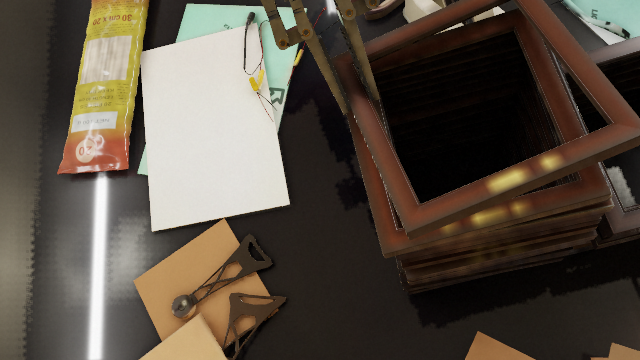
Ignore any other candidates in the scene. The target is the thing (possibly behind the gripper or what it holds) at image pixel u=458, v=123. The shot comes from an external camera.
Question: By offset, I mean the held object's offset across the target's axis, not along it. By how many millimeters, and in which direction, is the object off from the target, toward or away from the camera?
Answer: 8 mm away from the camera
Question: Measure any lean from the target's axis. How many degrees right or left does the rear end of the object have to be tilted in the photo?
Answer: 4° right.
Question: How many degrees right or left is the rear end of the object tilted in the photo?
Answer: 4° left.
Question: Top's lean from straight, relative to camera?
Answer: 8° away from the camera.
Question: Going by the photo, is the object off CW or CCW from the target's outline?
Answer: It's off 8° CCW.
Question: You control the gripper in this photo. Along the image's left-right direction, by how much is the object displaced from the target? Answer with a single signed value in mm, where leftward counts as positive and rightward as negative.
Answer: -9 mm
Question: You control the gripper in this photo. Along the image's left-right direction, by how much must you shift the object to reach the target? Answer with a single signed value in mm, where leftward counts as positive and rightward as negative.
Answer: +9 mm
